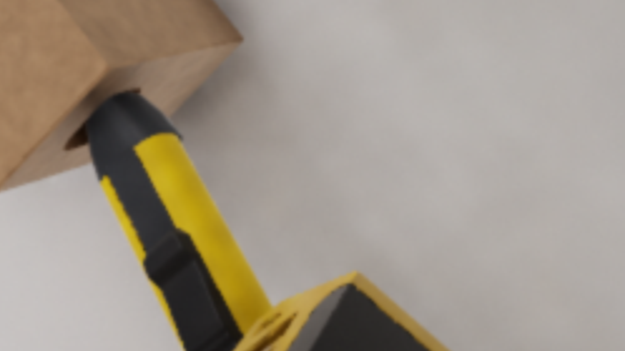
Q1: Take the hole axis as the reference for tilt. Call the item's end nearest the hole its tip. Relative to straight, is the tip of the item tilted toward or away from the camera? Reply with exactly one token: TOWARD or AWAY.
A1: AWAY
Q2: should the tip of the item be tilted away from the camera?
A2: no
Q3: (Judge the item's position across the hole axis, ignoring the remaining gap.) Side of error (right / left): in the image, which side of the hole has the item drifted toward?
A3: Right
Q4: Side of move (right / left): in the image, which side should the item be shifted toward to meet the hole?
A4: Left
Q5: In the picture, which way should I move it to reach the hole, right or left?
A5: left
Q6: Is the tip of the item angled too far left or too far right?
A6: Too far right
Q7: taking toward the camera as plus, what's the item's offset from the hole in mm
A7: +10 mm
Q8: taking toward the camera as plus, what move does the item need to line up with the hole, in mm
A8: -10 mm
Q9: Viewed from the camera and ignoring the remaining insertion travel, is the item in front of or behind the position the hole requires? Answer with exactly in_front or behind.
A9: in_front
